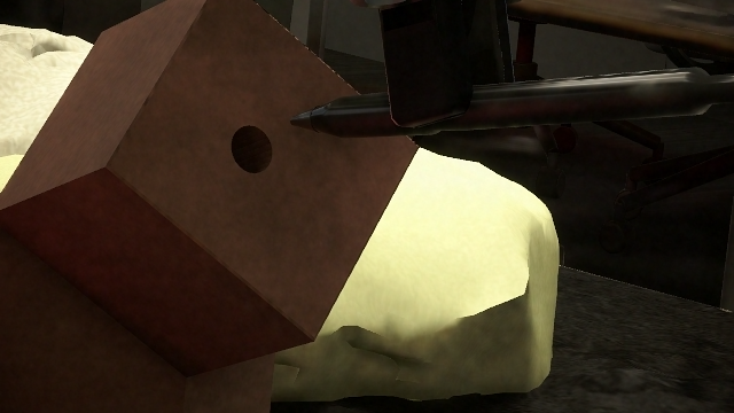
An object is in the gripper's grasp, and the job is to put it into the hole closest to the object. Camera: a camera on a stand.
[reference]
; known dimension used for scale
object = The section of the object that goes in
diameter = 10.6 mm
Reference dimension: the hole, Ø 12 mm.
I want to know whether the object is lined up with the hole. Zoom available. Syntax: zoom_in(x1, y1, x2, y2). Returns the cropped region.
zoom_in(200, 10, 420, 230)
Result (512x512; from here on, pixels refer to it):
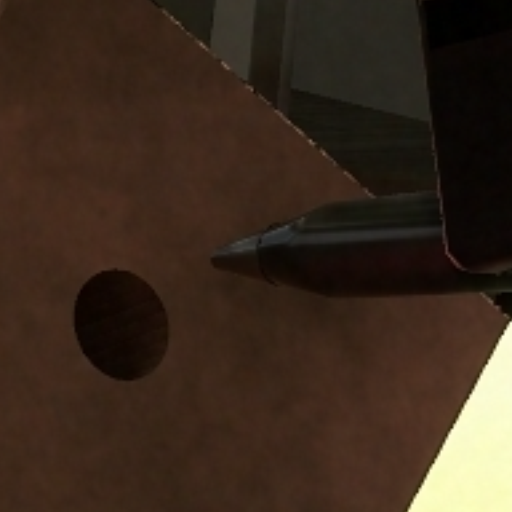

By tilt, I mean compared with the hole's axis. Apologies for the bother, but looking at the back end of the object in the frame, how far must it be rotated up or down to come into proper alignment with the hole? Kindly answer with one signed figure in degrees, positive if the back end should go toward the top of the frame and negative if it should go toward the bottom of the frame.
+11°

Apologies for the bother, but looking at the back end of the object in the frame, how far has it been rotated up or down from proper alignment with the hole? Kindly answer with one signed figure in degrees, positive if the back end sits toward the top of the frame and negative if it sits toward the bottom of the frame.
-11°

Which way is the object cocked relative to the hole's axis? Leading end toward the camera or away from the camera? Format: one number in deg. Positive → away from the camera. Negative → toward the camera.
-3

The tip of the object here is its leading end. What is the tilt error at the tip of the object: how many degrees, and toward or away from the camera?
3° toward the camera

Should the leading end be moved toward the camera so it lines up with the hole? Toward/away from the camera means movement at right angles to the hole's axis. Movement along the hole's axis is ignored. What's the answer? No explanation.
yes

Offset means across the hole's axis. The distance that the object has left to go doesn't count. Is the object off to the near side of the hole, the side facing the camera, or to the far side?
far

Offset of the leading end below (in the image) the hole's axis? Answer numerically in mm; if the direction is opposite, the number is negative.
-2.7

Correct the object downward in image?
Yes

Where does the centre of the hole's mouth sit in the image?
x=121, y=325

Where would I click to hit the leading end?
x=218, y=259

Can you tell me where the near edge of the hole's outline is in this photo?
x=77, y=342

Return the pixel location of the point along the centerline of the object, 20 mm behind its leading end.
x=344, y=249

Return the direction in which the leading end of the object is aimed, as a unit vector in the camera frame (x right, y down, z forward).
[-0.66, 0.03, 0.75]

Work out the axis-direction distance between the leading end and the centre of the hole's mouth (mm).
14.5 mm

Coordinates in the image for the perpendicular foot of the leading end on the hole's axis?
x=196, y=295

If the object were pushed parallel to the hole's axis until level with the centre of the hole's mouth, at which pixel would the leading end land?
x=143, y=289
